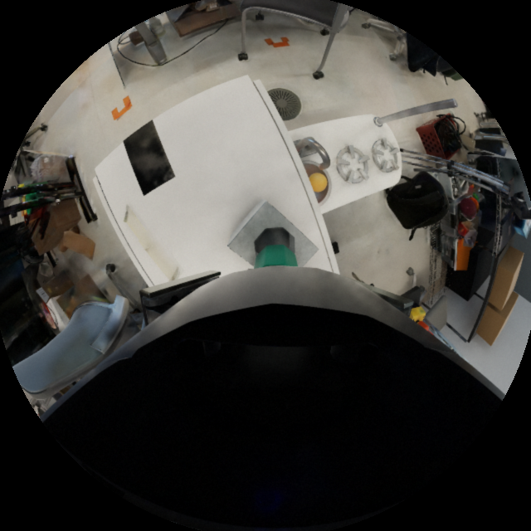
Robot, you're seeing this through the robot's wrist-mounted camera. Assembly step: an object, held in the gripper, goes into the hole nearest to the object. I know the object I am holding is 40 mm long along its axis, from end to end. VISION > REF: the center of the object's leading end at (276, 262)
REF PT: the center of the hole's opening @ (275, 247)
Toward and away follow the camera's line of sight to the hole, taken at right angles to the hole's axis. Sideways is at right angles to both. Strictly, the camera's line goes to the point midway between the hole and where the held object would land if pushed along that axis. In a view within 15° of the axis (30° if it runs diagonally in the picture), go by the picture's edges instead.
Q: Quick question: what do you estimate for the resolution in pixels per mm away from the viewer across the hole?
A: 1.0
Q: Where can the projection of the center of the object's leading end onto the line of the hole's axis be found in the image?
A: (276, 249)
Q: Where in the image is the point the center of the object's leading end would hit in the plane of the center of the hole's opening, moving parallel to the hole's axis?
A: (275, 260)
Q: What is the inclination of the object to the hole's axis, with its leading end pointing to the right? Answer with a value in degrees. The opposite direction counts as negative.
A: +10
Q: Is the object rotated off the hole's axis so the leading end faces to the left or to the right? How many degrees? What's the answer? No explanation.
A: Right, 10°
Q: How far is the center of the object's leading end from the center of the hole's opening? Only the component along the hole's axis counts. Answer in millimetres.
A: Can't tell exactly at this size: roughly 1 to 21 mm. A closer look would help.
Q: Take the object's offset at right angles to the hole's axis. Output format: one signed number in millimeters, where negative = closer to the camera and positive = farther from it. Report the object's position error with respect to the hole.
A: 13
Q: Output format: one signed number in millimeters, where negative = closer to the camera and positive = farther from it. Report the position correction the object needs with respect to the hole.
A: -13
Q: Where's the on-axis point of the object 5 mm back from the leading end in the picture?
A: (276, 265)
